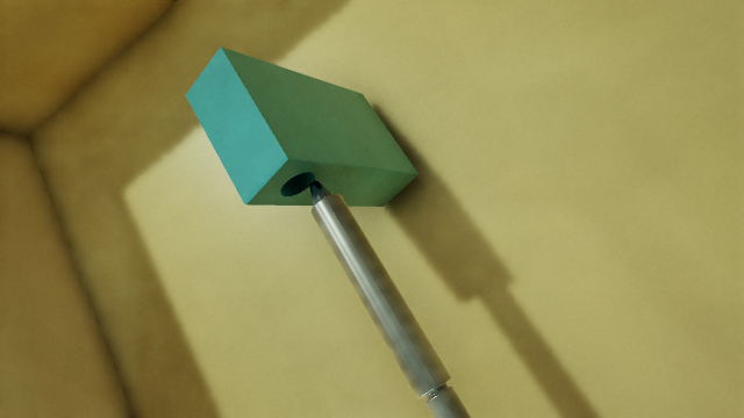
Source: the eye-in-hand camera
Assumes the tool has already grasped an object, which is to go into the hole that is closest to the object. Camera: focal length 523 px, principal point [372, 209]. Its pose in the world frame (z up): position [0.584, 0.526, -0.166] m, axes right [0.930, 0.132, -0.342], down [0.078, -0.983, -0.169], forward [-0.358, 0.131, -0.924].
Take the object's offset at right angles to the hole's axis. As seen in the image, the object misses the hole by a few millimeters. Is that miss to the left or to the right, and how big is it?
To the right, 3.4 mm
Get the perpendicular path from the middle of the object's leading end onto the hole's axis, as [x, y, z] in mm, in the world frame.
[-2.0, -1.8, 3.0]
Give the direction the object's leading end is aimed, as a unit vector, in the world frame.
[-0.65, 0.76, -0.02]
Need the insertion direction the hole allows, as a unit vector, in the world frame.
[-0.66, 0.75, 0.00]
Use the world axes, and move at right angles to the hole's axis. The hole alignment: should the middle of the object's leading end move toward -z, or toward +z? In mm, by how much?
+z, 3.0 mm
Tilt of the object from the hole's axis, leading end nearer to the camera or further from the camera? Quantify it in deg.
further, 1°
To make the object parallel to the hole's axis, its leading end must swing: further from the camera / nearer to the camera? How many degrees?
nearer, 1°
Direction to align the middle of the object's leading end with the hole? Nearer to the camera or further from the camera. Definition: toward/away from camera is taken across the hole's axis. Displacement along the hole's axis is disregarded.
nearer
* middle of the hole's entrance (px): [298, 184]
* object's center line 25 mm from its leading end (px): [363, 266]
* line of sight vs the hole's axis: 64°
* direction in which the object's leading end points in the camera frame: [-0.50, -0.79, 0.36]
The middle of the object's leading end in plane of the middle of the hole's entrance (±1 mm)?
yes
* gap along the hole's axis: 0.3 mm
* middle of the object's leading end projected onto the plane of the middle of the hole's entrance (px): [312, 180]
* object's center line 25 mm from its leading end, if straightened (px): [364, 266]
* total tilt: 1°
